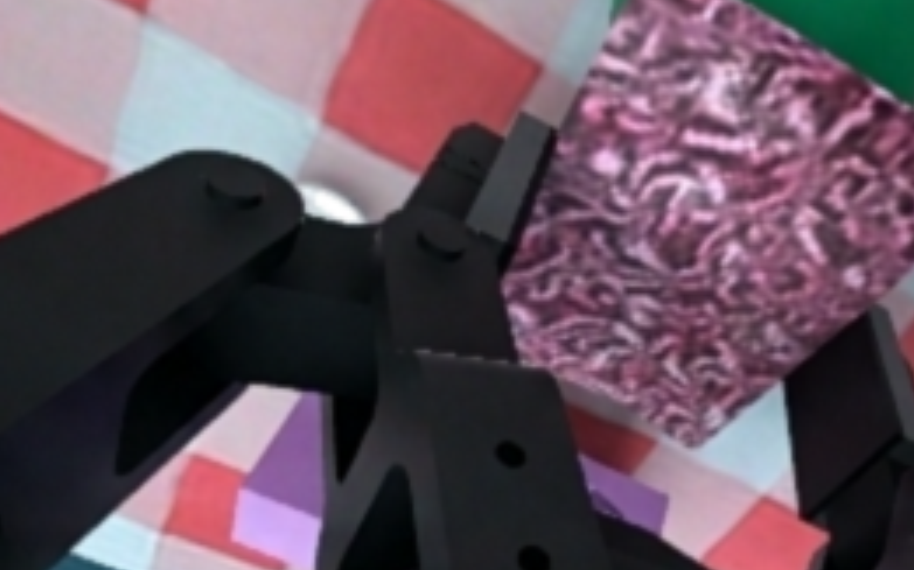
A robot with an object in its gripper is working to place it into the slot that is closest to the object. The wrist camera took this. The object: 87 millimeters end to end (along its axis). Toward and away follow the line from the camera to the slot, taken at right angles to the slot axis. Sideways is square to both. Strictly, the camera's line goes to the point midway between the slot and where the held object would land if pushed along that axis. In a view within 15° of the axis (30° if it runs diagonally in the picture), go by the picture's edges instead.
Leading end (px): (579, 389)
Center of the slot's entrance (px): (522, 460)
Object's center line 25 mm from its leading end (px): (632, 326)
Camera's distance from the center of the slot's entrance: 19.8 cm
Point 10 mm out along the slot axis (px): (536, 443)
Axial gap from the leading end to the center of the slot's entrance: 41.8 mm
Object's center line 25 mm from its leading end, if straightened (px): (629, 323)
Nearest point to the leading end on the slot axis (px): (586, 377)
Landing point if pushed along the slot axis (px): (515, 472)
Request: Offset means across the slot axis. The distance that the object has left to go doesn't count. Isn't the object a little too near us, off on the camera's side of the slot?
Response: Yes
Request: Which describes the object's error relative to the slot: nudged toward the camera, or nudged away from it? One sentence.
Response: It's nudged toward the camera.
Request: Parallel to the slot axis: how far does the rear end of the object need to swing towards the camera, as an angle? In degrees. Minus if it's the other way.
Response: 0
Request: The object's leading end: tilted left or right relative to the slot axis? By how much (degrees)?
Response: 1° left
